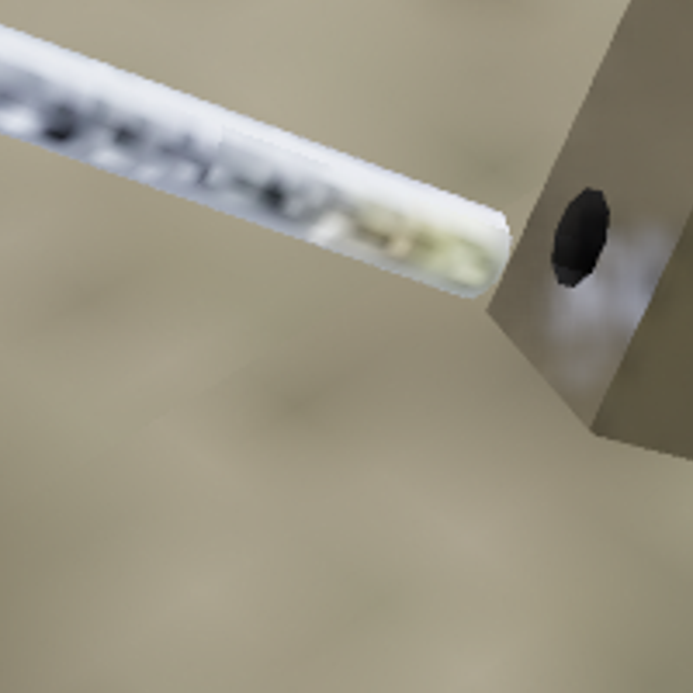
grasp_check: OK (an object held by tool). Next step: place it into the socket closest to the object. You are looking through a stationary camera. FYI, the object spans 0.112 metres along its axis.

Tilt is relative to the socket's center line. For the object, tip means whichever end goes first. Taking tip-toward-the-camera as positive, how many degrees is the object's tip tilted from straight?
-1.8 degrees

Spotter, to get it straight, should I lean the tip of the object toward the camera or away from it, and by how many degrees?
Toward the camera, 1.8°

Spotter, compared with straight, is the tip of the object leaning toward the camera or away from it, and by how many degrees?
Away from the camera, 1.8°

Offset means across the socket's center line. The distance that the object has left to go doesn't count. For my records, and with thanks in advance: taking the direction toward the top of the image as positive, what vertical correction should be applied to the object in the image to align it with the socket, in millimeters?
+3.0 mm

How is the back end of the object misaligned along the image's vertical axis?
Tilted up

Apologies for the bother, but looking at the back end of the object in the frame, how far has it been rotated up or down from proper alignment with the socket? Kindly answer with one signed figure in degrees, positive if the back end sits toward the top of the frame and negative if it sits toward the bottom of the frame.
+3.5°

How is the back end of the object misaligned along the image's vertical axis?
Tilted up

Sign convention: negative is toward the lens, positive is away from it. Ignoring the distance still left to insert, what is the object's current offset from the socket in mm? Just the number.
2.8

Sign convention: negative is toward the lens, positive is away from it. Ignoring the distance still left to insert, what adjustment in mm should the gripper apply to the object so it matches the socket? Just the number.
-2.8
